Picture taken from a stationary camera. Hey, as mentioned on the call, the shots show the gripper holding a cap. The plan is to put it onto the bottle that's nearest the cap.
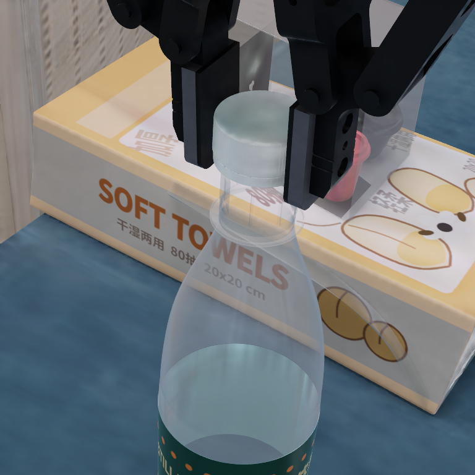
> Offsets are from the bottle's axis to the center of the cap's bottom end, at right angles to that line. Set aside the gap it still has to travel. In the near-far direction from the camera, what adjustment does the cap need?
Move it nearer the camera.
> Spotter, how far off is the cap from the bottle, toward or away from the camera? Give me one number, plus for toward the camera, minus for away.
-2.4 mm
